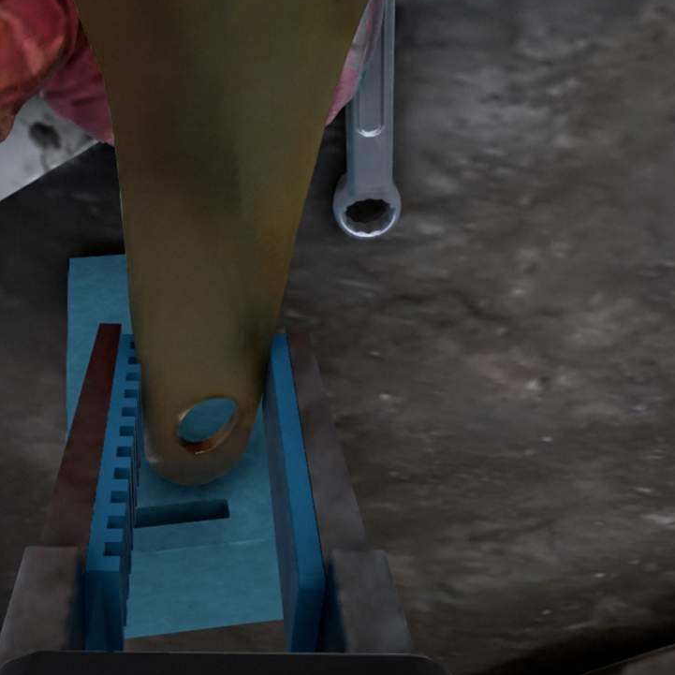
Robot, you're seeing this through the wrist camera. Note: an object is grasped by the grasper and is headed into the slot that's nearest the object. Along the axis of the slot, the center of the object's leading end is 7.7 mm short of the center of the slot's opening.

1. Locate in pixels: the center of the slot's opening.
(176, 513)
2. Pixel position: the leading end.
(194, 480)
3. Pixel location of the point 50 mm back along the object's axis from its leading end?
(203, 278)
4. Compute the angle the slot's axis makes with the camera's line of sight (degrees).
32°
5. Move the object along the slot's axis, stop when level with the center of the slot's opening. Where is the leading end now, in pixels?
(194, 503)
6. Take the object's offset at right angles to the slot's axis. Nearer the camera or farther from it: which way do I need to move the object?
Nearer the camera.
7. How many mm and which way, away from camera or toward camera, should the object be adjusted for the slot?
2 mm toward the camera.
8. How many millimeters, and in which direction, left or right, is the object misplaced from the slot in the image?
4 mm, right
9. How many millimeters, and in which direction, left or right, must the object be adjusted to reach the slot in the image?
4 mm, left
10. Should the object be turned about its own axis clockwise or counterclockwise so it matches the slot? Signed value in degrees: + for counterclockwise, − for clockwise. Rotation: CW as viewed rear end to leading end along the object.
-1
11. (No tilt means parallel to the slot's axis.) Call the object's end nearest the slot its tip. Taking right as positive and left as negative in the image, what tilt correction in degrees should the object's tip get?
2°
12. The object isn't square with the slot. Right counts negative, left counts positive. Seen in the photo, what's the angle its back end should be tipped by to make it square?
2°
